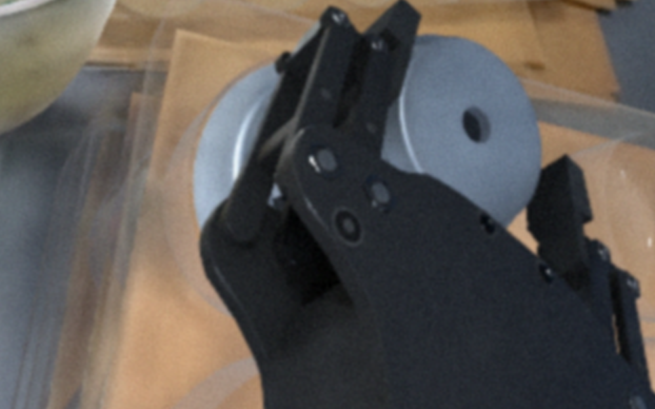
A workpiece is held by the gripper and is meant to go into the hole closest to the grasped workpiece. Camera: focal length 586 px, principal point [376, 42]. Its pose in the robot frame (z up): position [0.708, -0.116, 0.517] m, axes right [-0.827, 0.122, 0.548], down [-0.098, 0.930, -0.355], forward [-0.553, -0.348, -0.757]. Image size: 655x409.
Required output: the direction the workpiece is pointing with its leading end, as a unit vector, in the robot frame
[0.02, 0.00, -1.00]
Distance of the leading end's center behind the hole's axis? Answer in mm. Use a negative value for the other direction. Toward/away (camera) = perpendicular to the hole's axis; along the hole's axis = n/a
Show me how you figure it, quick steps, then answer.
Leading end at [319, 182], hole at [327, 180]
Gap along the axis ≈ 1.7 mm
Pushed straight in, it lands at [317, 183]
Its miss has a component of 10.8 px toward the viewer
Scale that way ≈ 2.41 px/mm
Offset = 10.8 / 2.41 = 4.5 mm
Answer: -4.5
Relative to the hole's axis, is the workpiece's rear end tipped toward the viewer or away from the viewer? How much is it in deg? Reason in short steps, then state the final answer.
If it were straight, the workpiece would be seen about 30° from end-on
It's seen about 31° from end-on
Its rear end leans 31 - 30 = 1° away from the viewer, so its leading end points toward the viewer
Answer: 1° away
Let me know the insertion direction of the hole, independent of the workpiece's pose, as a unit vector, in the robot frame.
[0.00, 0.00, -1.00]
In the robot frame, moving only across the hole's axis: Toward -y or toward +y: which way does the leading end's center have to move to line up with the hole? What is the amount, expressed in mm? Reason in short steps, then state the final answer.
Move toward the bottom of the picture ≈ 0.3 mm, along [-0.27, 0.96, 0.00]
Move away from the viewer ≈ 4.5 mm, along [-0.96, -0.27, 0.00]
y: 0.3 × 0.96 + 4.5 × -0.27 = -0.9 mm
Answer: 0.9 mm -y
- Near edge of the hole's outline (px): [193, 229]
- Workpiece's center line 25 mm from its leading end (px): [356, 168]
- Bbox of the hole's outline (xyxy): [189, 50, 436, 335]
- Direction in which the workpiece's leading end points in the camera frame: [-0.56, 0.36, 0.75]
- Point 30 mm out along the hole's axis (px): [371, 164]
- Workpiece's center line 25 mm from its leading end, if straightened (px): [355, 169]
